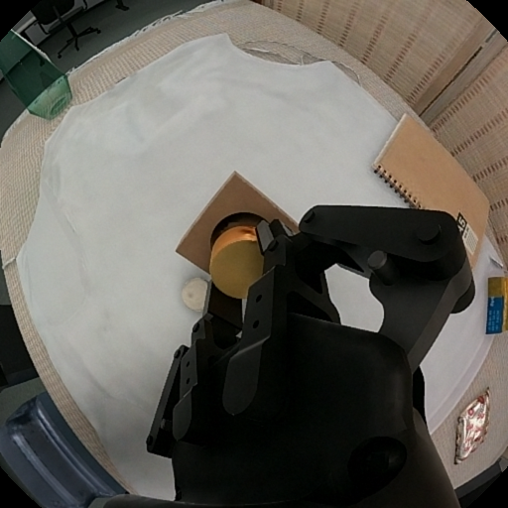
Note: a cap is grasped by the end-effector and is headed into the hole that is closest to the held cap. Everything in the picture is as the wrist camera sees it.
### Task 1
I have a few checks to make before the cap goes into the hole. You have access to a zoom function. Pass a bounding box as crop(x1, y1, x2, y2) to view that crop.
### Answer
crop(170, 180, 320, 330)
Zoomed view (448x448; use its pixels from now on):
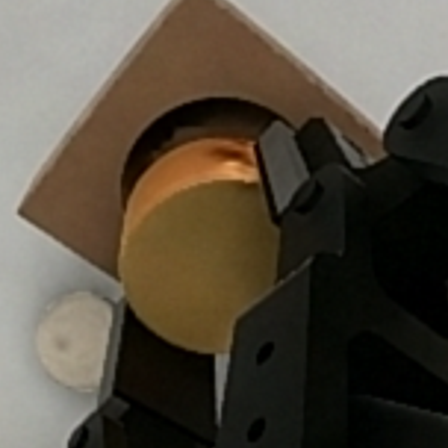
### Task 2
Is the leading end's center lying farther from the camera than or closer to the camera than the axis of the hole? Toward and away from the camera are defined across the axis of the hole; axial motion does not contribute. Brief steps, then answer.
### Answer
Leading end at [221, 228], hole at [219, 192]
Gap along the axis ≈ 2.1 mm
Pushed straight in, it lands at [220, 223]
Its miss has a component of 31.2 px farther from the camera
Scale that way ≈ 4.29 px/mm
Offset = 31.2 / 4.29 = 7.3 mm
Answer: Farther
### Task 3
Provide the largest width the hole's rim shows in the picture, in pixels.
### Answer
197 px
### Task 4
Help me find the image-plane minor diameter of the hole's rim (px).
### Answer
179 px
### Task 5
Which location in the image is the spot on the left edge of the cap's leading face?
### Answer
[125, 239]
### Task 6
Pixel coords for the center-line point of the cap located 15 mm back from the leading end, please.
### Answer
[224, 263]
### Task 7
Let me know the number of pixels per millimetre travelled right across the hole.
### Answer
4.8
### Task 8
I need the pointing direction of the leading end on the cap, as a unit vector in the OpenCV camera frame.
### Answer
[-0.09, -0.44, 0.89]
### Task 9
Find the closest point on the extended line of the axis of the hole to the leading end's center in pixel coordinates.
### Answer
[220, 196]
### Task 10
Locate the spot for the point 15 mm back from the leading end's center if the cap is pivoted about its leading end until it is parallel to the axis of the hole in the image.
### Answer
[225, 263]
